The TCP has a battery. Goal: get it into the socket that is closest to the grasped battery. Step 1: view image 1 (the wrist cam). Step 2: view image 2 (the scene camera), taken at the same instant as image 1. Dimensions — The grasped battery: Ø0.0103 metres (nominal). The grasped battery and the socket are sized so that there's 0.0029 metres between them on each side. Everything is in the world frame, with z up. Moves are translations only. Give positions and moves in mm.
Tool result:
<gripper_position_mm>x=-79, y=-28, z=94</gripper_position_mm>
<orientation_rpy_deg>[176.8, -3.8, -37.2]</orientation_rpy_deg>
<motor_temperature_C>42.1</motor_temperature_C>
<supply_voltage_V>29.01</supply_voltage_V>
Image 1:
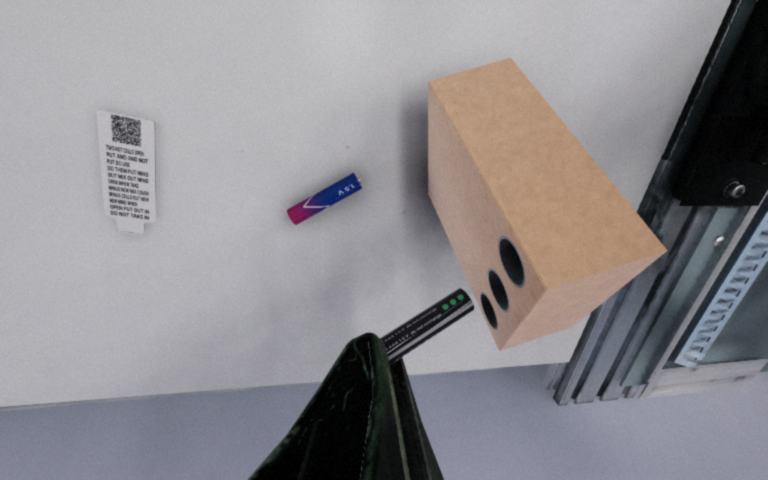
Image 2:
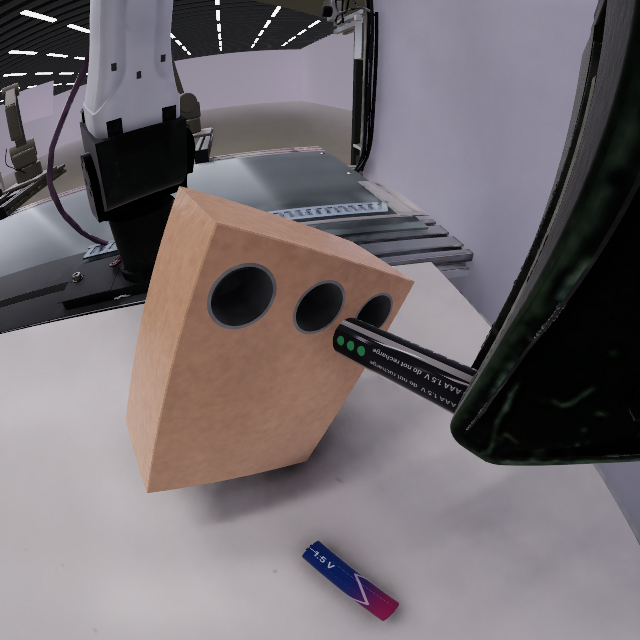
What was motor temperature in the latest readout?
42.1 C
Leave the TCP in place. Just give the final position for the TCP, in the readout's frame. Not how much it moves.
x=-79, y=-28, z=94
